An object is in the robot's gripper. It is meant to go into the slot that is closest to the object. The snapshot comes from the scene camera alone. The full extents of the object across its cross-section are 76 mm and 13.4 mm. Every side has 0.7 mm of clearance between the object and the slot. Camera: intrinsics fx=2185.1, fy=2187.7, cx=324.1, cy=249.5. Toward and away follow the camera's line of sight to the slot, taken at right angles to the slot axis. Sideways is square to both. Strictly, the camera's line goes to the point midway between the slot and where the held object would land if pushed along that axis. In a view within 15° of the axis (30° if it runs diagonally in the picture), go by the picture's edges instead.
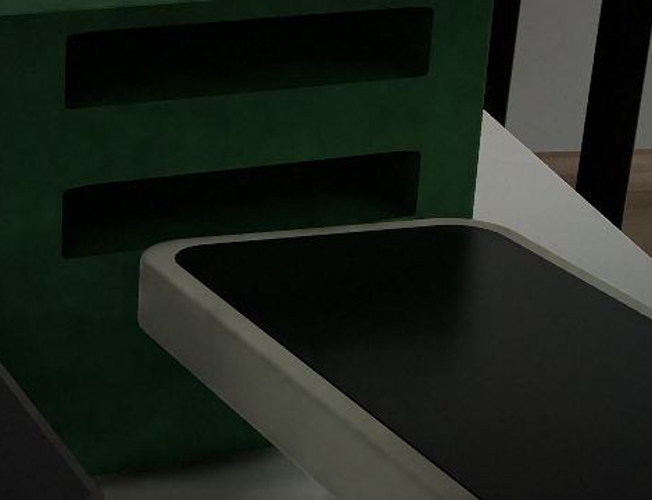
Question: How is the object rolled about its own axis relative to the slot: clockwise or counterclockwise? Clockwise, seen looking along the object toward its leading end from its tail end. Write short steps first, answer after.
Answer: Across its leading end, its midline runs from [306, 292] to [310, 226]
Matched to the slot, that would run from [307, 292] to [309, 227]
So it's rolled about 2° clockwise
So: Clockwise
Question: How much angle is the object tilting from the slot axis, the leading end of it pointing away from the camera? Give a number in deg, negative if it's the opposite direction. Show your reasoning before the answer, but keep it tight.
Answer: If it were straight, the object would be seen about 35° from end-on
It's seen about 32° from end-on
Its tail end leans 35 - 32 = 3° towards the camera, so its leading end points away from the camera
So: +3
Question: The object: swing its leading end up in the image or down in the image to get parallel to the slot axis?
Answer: Up
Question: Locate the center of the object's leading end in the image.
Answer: [308, 260]
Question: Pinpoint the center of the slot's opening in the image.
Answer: [247, 202]
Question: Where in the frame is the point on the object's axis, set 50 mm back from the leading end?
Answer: [438, 349]
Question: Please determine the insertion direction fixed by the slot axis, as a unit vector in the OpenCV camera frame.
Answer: [-0.44, -0.38, 0.82]
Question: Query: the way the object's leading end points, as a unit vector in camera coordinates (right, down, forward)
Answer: [-0.44, -0.30, 0.85]
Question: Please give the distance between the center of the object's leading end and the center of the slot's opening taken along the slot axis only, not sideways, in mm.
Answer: 29.3 mm
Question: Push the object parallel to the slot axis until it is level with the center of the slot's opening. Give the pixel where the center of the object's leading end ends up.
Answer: [245, 204]
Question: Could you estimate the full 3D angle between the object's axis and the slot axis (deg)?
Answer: 5°
